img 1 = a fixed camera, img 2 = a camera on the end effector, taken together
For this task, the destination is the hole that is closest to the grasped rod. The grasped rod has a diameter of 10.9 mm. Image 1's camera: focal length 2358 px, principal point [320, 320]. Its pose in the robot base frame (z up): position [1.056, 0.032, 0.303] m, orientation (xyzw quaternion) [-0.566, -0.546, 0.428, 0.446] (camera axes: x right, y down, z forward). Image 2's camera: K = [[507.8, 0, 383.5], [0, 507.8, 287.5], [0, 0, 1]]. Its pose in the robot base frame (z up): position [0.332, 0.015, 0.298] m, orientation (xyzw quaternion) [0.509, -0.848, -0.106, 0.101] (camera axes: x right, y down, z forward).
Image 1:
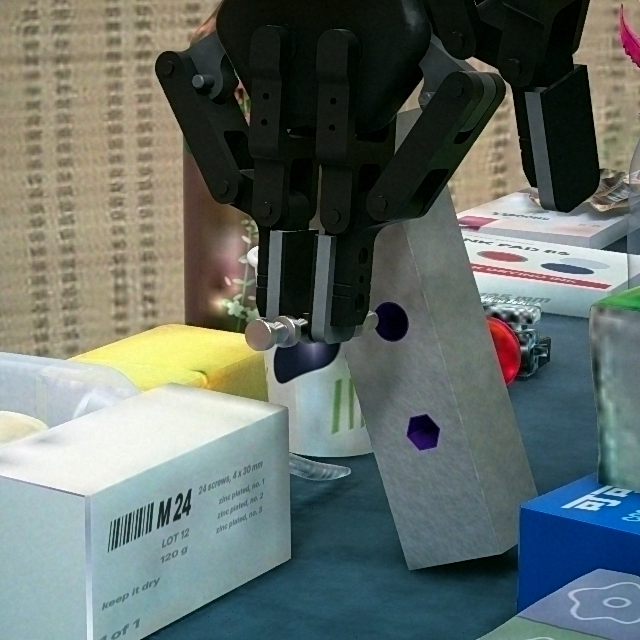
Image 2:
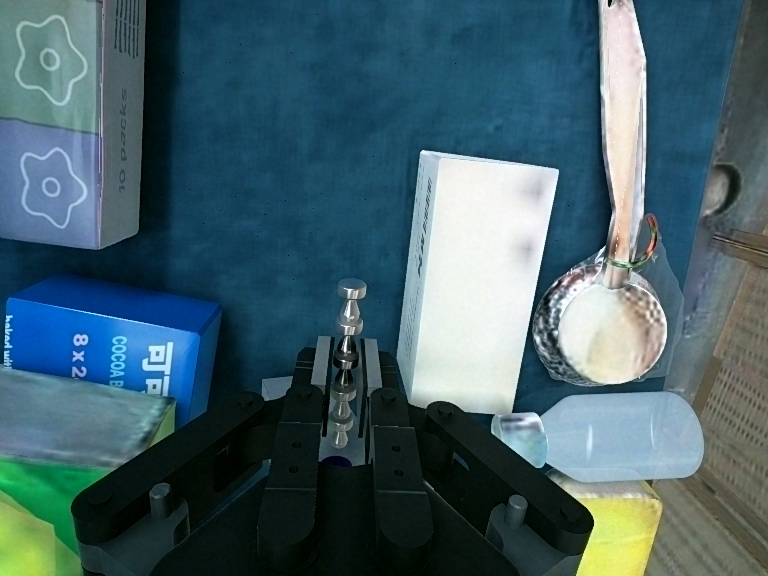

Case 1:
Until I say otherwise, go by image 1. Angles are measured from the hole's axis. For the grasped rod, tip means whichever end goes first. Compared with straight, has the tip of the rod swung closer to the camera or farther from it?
farther
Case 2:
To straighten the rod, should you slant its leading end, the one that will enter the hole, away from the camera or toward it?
toward
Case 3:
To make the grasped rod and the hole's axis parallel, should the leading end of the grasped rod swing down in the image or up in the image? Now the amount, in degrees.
7 degrees up
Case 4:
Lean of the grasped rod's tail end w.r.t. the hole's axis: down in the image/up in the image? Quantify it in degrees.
7 degrees up
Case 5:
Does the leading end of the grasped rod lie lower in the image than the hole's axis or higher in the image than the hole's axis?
higher
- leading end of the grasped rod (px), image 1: [371, 319]
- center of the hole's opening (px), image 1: [390, 321]
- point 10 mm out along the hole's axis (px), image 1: [377, 327]
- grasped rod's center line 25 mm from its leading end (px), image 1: [337, 324]
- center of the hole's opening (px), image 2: [335, 465]
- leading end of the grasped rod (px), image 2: [338, 444]
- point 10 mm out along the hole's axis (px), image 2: [337, 446]
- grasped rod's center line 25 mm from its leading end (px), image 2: [342, 398]
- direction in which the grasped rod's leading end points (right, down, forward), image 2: [-0.10, 0.91, 0.40]
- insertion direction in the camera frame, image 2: [-0.08, 0.96, 0.28]
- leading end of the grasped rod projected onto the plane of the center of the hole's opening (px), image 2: [336, 470]
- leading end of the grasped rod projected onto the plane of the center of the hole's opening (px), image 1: [389, 312]
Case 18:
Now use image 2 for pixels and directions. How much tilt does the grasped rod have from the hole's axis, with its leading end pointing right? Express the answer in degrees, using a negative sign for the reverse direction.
-1
